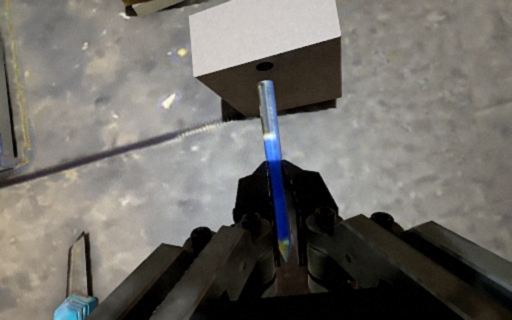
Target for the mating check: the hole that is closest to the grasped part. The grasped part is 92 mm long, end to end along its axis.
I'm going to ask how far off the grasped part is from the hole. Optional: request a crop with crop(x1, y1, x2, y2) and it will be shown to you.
crop(190, 30, 310, 150)
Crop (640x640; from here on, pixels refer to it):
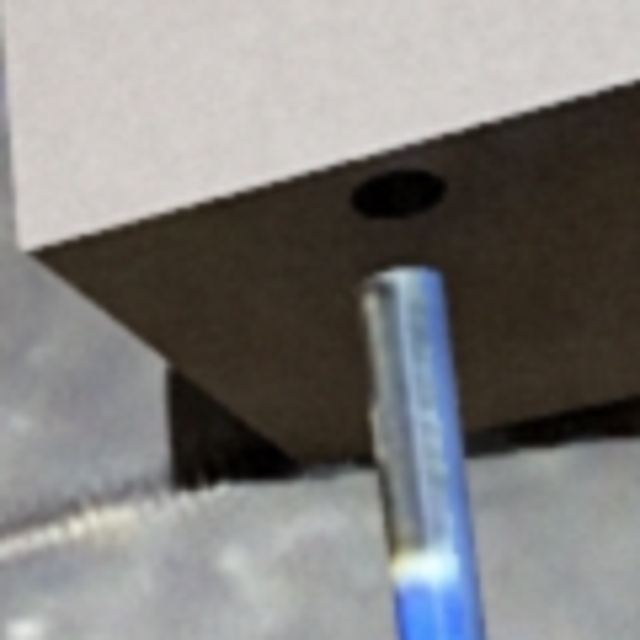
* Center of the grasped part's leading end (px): (398, 282)
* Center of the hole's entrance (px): (397, 195)
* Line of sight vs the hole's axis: 62 degrees
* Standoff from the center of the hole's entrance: 7.0 mm
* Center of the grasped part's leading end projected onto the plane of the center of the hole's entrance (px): (390, 214)
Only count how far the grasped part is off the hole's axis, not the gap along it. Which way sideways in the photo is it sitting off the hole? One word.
left
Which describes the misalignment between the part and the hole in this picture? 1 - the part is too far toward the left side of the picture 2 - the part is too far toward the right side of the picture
1
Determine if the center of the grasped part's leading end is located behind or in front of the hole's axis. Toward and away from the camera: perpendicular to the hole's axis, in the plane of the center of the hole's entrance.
Behind
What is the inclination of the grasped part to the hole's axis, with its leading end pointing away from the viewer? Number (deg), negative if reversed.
-9
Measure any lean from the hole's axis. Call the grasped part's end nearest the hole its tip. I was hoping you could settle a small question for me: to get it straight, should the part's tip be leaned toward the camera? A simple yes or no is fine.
No
